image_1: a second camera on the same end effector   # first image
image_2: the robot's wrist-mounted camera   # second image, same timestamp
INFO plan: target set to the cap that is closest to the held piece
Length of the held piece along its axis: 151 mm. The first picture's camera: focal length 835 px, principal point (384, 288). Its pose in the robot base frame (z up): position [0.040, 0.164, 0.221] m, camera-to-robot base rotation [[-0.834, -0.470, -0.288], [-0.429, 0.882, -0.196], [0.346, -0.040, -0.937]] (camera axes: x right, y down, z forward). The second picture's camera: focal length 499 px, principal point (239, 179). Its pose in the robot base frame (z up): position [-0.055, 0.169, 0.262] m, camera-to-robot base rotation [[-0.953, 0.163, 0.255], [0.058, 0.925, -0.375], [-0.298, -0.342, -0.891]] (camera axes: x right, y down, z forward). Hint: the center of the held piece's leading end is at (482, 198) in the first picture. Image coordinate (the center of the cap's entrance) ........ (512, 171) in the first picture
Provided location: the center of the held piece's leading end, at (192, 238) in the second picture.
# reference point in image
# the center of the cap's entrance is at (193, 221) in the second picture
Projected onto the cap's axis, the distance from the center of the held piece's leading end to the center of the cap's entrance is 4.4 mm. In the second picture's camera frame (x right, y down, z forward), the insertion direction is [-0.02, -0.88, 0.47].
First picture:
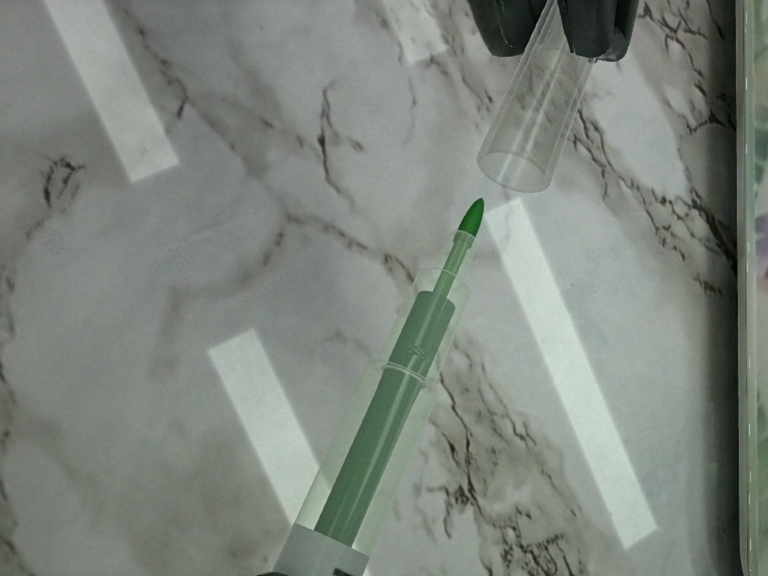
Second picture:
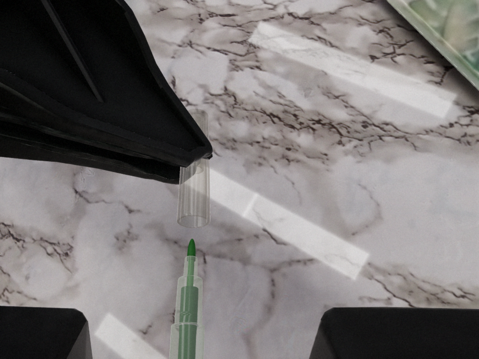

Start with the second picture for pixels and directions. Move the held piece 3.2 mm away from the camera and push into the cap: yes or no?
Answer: No. That move goes the wrong way. Shift the held piece 3.2 mm towards the camera. Then slide it straight in.
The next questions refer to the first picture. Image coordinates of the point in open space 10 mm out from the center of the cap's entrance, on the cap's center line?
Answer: (486, 235)
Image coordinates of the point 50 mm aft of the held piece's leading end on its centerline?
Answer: (325, 553)
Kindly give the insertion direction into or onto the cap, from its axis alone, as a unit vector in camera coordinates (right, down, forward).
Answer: [0.39, -0.87, 0.30]
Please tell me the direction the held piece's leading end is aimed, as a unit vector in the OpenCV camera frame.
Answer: [0.40, -0.86, 0.32]
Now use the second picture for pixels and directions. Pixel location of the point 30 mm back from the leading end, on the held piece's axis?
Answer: (187, 336)
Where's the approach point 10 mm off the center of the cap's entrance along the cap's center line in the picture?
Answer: (192, 252)
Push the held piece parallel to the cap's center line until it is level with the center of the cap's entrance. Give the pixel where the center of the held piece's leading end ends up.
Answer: (192, 225)
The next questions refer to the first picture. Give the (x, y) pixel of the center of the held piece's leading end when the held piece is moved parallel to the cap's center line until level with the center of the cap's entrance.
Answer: (493, 171)
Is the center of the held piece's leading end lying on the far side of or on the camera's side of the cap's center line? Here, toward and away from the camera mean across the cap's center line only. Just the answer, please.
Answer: far side
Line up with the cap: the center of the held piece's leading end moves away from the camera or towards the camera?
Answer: towards
